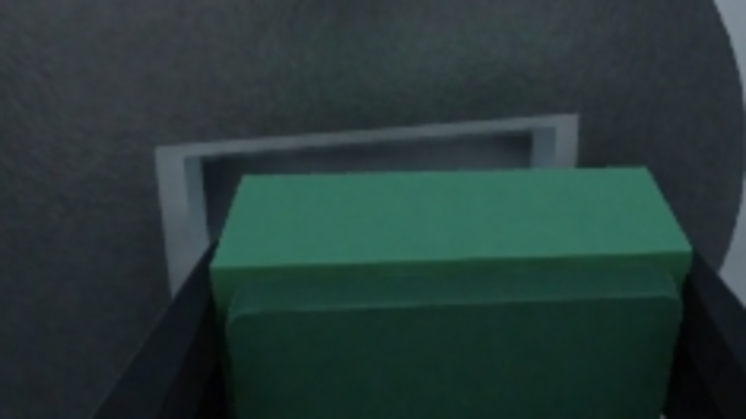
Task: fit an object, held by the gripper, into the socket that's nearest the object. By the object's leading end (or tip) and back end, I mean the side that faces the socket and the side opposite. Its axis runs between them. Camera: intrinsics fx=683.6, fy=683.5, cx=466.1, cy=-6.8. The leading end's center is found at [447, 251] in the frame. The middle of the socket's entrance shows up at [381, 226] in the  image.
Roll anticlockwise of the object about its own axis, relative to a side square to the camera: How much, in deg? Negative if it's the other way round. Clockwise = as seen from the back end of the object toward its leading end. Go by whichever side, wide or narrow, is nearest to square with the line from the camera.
-6
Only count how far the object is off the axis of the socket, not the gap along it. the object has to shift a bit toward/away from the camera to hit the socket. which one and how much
away, 4 mm
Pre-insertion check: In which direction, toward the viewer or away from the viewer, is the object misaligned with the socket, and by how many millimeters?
Toward the viewer, 4 mm
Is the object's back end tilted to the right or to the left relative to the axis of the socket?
left
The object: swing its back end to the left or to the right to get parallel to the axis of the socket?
right
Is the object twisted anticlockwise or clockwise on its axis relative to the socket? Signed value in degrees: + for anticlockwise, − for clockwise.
0
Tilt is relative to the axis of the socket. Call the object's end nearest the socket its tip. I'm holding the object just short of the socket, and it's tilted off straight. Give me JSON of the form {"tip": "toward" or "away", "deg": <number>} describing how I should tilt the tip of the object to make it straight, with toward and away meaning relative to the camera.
{"tip": "away", "deg": 5}
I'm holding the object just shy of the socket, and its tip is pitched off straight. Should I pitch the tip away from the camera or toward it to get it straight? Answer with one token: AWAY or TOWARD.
AWAY
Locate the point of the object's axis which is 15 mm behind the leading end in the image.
[454, 324]
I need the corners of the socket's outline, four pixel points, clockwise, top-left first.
[182, 156], [556, 126], [547, 284], [200, 329]
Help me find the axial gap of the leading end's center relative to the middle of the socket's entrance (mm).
18 mm
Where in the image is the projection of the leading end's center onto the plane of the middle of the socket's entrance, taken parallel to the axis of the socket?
[430, 192]
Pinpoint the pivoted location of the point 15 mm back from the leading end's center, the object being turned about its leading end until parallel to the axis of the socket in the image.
[465, 315]
